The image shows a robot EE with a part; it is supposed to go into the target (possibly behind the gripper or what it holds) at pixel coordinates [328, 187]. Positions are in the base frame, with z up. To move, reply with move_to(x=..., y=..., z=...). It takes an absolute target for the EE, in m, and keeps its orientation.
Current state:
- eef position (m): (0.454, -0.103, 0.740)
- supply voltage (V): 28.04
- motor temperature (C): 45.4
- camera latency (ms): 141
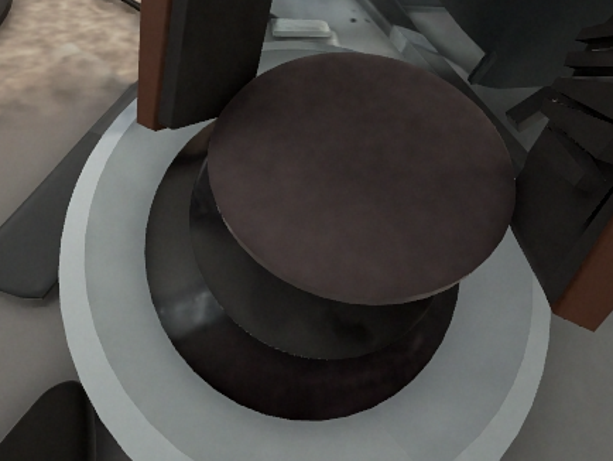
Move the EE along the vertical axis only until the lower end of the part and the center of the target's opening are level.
move_to(x=0.454, y=-0.103, z=0.722)
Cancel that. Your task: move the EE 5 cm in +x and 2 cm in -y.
move_to(x=0.504, y=-0.123, z=0.740)
